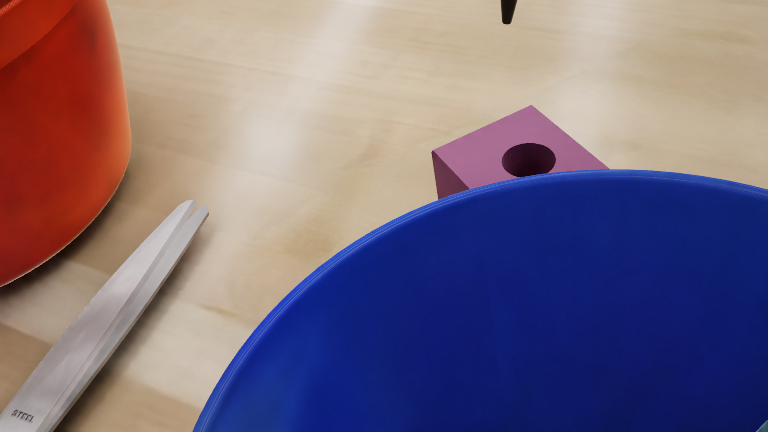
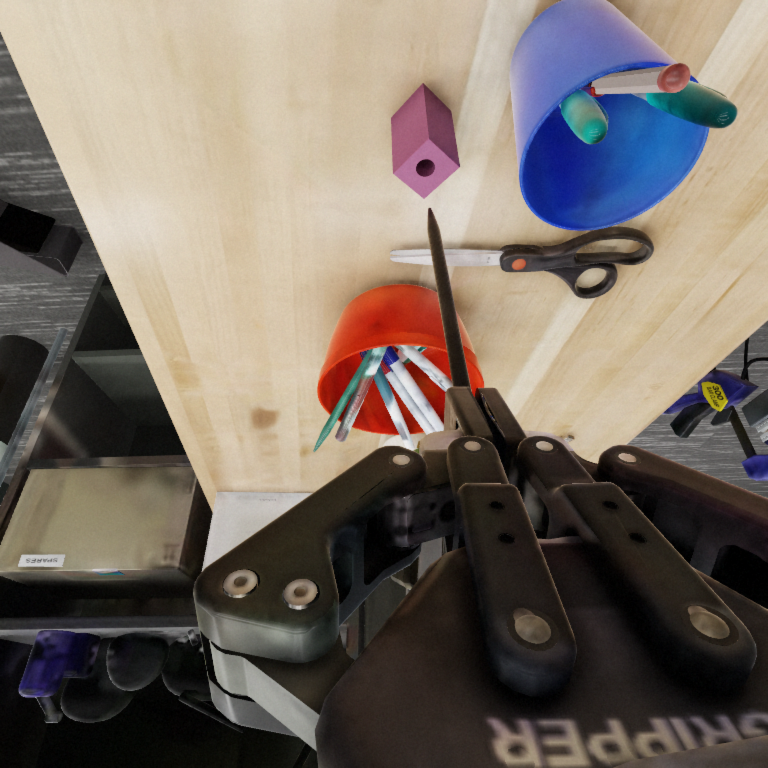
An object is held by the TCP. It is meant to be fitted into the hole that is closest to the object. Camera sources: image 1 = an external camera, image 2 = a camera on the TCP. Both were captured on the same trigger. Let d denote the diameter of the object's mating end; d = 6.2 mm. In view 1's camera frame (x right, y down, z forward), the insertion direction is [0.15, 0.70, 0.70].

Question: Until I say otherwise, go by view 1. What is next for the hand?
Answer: Swing the object's rear end 7° left and 3° to the far side, pivoting on its leading end. Shift the object 3.0 mm right. Then guide it straight in.
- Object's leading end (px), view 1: [506, 21]
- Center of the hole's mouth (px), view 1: [528, 160]
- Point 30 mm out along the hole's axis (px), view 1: [524, 25]
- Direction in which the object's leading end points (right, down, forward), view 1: [0.04, 0.66, 0.75]
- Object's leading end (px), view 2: [429, 208]
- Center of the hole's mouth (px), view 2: [425, 168]
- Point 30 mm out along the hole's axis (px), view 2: [428, 202]
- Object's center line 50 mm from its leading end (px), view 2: [440, 266]
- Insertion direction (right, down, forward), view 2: [-0.01, -0.83, 0.56]
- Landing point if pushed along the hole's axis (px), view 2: [426, 172]
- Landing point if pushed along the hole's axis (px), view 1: [513, 160]
